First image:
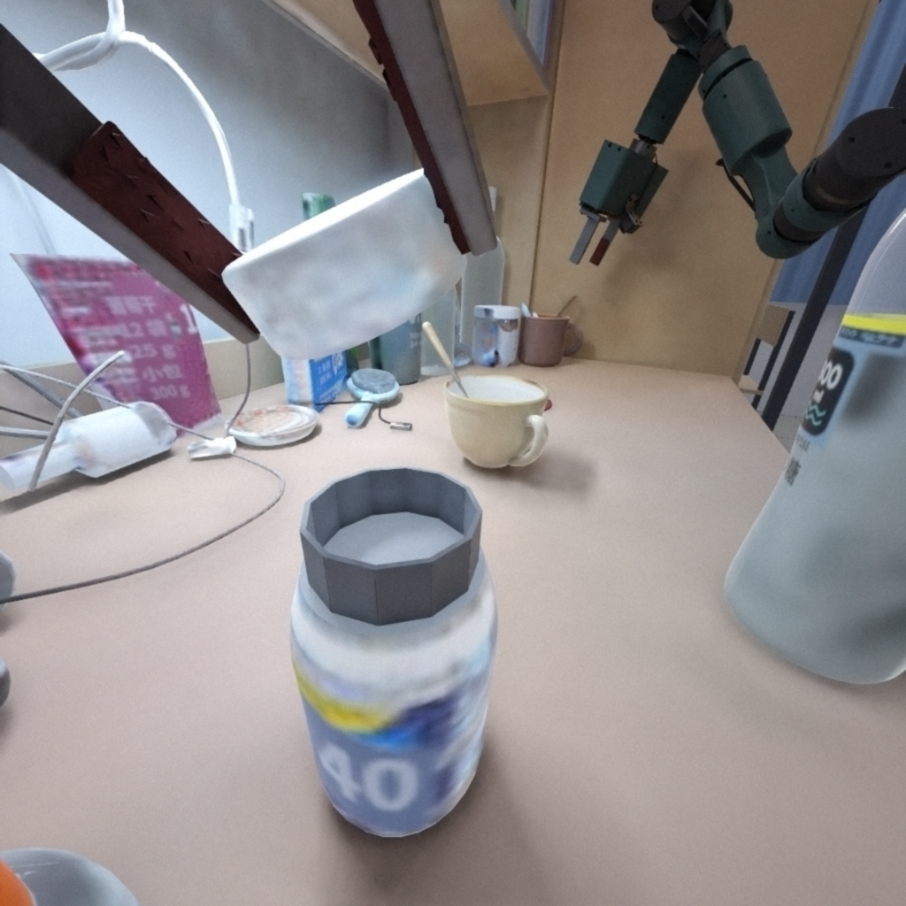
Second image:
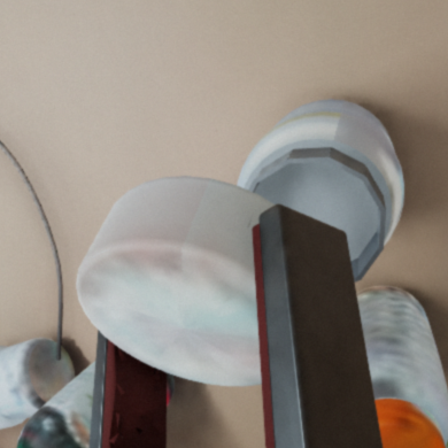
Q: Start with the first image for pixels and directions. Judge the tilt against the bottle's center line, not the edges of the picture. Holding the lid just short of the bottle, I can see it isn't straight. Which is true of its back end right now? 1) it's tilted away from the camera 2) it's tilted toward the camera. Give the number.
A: 2
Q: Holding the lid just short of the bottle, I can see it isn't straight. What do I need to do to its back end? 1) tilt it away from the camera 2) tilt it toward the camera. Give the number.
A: 1
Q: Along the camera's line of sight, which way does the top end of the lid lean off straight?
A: Toward the camera
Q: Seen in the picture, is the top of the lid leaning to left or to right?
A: left
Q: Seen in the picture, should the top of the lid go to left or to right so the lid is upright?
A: right
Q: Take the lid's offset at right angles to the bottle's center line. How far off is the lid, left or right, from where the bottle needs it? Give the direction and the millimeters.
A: 3.1 mm left
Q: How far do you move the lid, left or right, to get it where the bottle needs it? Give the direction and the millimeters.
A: 3.1 mm right
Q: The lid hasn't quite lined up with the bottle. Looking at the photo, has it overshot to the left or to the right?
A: It has overshot to the left.
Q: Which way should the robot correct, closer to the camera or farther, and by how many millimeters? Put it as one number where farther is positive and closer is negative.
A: -20.4 mm
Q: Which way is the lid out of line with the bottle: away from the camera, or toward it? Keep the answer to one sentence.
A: It is out of line away from the camera.
